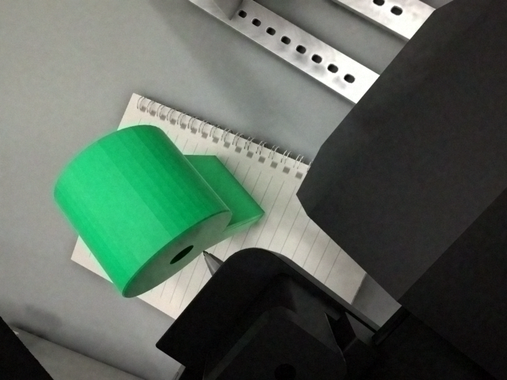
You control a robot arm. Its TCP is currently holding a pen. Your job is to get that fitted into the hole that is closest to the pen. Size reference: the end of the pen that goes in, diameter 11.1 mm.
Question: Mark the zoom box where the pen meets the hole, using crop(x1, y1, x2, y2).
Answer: crop(150, 180, 250, 280)
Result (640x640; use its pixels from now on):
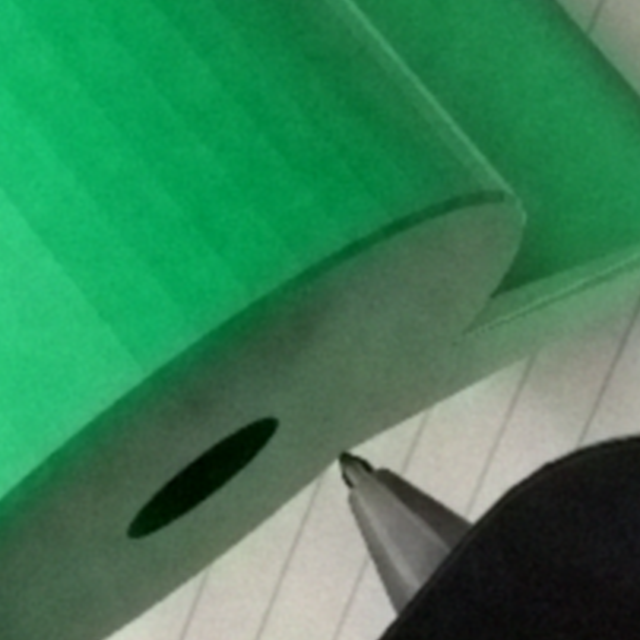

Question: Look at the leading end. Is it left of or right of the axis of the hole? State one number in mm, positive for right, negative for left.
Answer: 7.9

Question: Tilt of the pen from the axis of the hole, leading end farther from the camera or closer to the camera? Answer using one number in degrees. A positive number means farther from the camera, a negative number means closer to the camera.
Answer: 14.6

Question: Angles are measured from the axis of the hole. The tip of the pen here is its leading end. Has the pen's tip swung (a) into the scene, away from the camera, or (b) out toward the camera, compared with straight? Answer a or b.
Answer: a
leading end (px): (342, 455)
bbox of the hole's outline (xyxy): [126, 417, 278, 538]
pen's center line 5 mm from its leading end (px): (386, 507)
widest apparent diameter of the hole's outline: 190 px
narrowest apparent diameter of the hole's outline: 38 px
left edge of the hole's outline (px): (128, 538)
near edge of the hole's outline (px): (189, 463)
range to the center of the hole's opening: 16.0 cm
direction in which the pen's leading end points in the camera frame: [-0.65, -0.62, 0.44]
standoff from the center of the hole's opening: 4.7 mm
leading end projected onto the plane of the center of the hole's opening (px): (299, 401)
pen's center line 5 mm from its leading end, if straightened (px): (388, 513)
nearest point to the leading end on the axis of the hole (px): (246, 532)
